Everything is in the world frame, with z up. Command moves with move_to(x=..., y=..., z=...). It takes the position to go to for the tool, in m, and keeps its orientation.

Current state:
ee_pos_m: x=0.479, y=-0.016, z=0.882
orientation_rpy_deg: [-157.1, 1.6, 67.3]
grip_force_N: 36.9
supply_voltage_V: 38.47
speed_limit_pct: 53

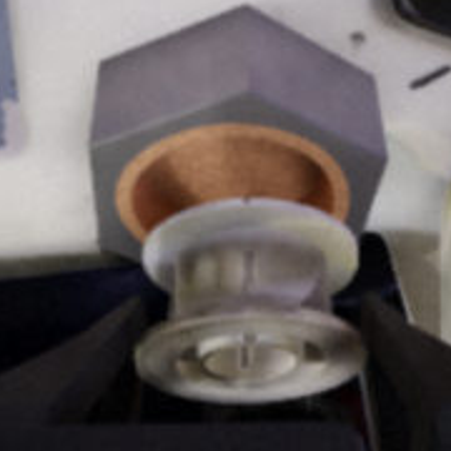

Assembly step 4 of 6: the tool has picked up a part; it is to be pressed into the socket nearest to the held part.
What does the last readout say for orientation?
[-157.1, 1.6, 67.3]
